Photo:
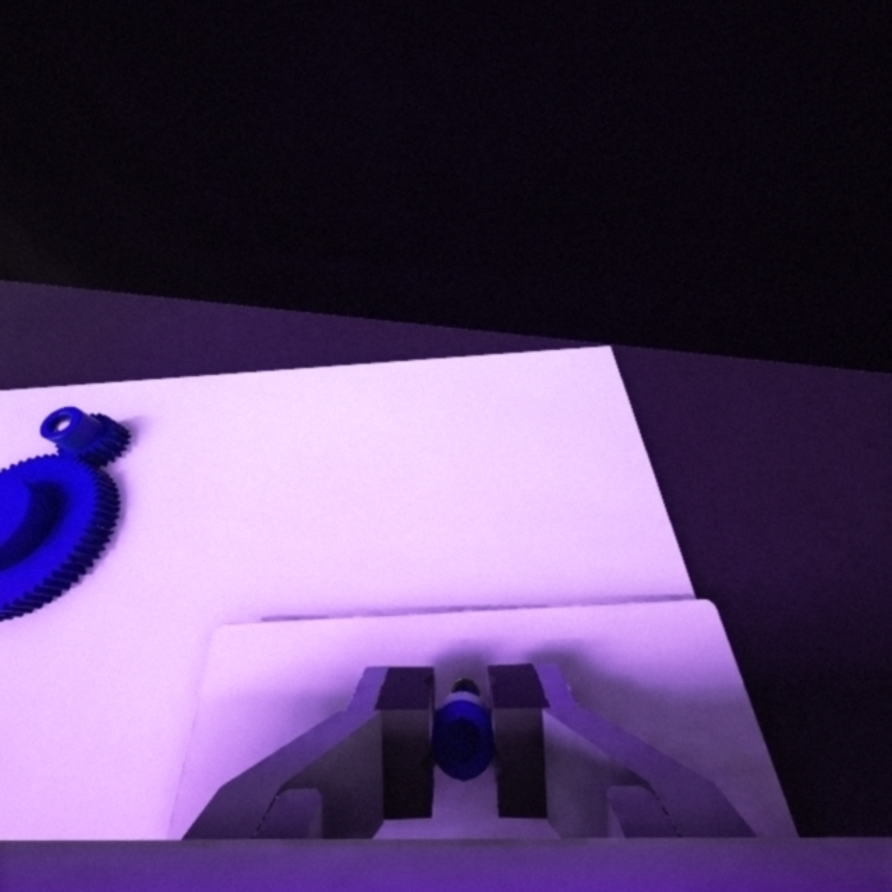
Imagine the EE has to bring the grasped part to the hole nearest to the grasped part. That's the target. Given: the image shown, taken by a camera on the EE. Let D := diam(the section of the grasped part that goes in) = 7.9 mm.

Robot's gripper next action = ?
Swing the grasped part's back end 5.7° toward the top of the picture, pivoting on its leading end. Then slide it straight in.
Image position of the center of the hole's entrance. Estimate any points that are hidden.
[464, 698]
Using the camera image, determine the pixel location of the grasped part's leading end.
[465, 702]
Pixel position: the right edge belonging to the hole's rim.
[481, 698]
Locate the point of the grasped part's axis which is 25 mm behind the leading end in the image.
[462, 734]
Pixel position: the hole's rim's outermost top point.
[464, 678]
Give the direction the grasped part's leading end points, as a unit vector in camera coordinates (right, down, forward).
[0.07, 0.39, 0.92]
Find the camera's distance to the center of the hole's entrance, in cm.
12.2 cm
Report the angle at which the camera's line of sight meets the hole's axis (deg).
5.8°
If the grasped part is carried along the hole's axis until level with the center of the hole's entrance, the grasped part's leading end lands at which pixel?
[465, 699]
